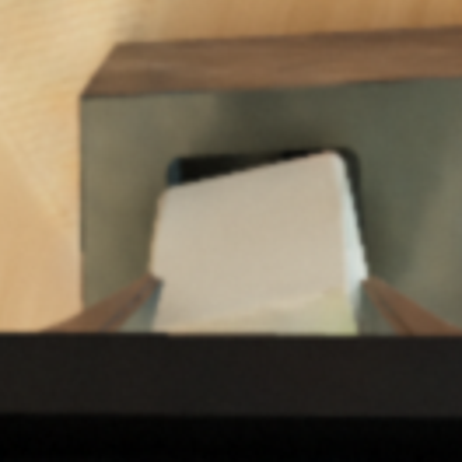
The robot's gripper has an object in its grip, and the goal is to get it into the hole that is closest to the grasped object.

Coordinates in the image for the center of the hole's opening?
[266, 255]

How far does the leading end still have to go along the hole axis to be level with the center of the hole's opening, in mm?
4.3 mm

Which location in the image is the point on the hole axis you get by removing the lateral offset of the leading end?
[267, 265]

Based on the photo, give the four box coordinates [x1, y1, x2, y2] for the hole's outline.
[165, 146, 370, 368]

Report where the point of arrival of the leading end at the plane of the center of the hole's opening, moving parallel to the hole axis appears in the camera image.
[267, 260]

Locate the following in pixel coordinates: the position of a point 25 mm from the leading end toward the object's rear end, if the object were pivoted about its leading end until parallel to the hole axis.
[270, 338]

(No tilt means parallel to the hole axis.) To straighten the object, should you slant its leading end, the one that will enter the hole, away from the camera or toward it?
toward

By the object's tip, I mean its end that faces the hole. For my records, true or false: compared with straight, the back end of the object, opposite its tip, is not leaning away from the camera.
True

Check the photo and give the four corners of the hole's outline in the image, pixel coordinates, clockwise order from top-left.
[165, 157], [358, 146], [370, 356], [171, 368]

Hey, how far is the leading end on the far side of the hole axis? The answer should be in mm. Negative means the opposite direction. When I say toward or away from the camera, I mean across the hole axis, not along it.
0.8

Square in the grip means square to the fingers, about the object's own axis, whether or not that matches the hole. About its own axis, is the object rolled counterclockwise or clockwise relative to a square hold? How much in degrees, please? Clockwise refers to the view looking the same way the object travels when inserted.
counterclockwise, 12°

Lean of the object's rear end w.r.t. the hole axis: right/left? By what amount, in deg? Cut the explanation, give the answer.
left, 1°

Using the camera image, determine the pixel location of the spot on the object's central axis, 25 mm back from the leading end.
[268, 326]

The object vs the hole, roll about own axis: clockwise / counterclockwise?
counterclockwise
